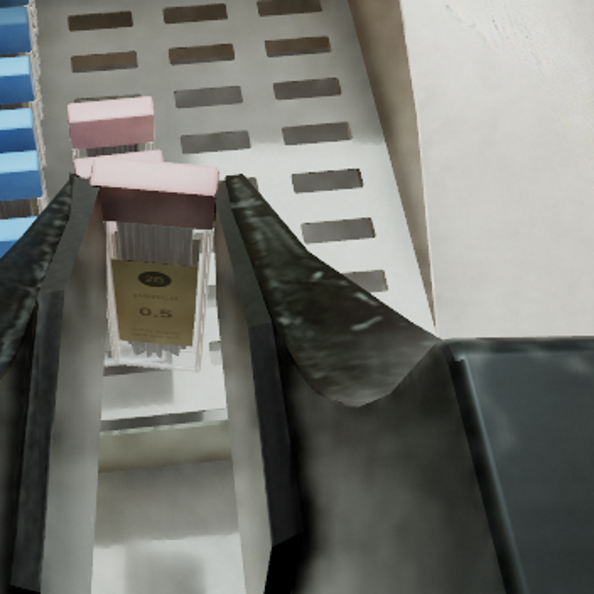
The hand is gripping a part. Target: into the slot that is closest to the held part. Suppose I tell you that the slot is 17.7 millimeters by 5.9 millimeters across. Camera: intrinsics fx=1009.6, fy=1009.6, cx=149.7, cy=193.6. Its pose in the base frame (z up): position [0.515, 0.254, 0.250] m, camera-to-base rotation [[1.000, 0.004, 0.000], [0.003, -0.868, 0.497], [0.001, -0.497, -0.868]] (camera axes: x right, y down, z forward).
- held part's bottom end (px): (157, 357)
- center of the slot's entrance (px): (133, 361)
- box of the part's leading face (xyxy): [112, 340, 202, 374]
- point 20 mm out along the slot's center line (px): (132, 327)
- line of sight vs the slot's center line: 20°
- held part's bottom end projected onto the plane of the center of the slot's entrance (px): (157, 387)
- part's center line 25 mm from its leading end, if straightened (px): (159, 308)

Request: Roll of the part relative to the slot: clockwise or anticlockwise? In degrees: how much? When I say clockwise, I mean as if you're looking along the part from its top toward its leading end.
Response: 12° clockwise

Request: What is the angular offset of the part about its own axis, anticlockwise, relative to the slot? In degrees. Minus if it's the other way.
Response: -12

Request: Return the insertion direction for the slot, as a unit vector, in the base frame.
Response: [0.00, 0.00, -1.00]

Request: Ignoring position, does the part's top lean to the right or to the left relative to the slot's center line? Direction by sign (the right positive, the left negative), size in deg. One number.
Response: -1

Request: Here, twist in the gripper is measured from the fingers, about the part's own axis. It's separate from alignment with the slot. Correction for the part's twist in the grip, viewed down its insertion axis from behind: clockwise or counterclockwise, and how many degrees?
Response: Counterclockwise 7°

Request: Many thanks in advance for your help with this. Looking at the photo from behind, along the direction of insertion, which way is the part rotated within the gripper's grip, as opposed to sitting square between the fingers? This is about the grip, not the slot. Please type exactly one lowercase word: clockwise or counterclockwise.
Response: clockwise

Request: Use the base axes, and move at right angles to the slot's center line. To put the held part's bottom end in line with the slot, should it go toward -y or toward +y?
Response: +y

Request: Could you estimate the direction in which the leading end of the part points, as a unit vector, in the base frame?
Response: [0.01, 0.00, -1.00]

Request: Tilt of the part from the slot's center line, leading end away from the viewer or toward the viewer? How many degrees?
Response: 0°

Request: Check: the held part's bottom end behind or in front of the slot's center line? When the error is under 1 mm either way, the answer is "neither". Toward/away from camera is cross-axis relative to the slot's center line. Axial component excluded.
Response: in front
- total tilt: 1°
